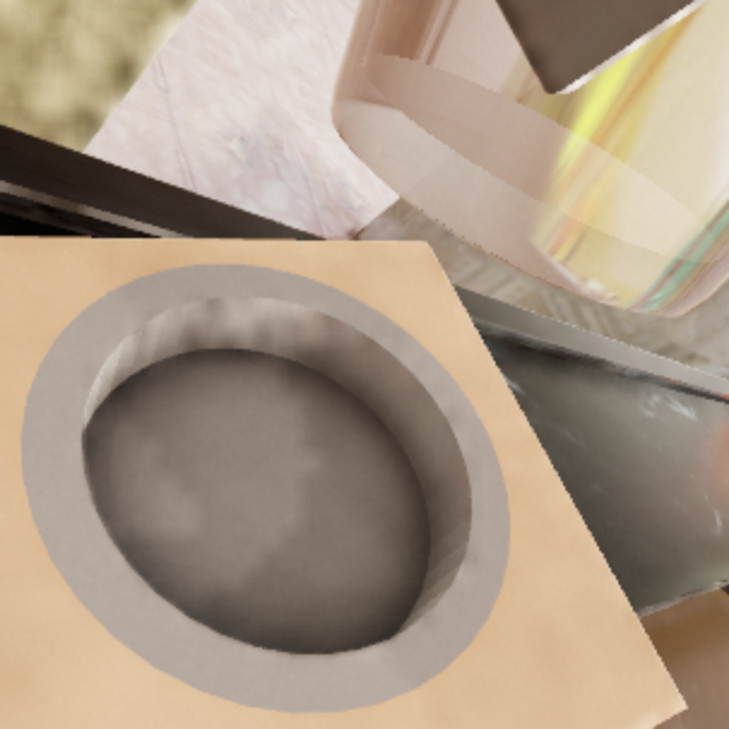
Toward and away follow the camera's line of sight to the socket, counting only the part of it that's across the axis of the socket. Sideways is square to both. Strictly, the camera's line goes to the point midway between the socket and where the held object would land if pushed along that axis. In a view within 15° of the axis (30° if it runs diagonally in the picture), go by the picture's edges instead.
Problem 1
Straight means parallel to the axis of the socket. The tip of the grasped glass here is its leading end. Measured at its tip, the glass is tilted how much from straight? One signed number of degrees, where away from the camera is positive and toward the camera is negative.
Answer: -14.5°
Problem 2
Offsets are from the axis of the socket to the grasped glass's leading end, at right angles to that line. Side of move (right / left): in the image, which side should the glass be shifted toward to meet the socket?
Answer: Left
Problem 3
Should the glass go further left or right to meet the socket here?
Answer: left
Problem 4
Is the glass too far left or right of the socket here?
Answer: right
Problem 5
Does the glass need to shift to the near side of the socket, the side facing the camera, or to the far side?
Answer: near
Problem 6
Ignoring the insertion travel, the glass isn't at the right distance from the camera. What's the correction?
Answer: Bring it closer to the camera.
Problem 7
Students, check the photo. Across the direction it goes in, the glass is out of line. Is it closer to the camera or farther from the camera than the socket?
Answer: Farther
